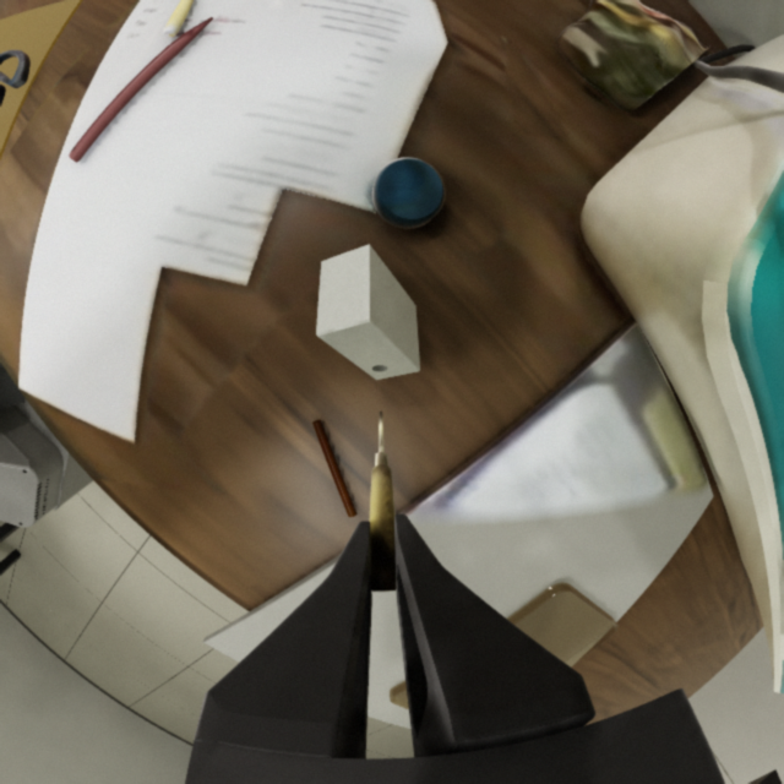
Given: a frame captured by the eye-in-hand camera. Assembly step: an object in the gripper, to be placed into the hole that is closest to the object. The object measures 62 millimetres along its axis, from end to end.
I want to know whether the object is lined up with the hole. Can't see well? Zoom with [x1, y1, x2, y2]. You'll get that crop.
[340, 360, 490, 510]
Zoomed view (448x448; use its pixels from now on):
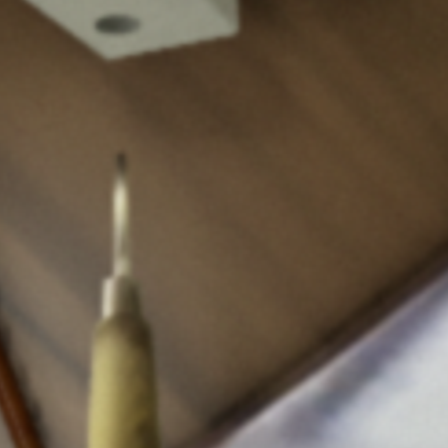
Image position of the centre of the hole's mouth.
(117, 25)
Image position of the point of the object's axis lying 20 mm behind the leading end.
(123, 310)
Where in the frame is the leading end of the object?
(120, 151)
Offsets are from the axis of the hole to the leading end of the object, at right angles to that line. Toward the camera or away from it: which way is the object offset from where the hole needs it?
Away
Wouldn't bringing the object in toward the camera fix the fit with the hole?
Yes
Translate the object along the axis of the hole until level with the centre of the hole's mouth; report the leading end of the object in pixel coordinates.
(118, 47)
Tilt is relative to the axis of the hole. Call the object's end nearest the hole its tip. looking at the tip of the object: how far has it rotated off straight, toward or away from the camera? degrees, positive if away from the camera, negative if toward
+11°
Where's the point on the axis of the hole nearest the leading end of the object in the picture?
(120, 133)
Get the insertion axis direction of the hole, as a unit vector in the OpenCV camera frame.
[-0.03, -0.94, 0.34]
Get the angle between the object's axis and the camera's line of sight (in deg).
61
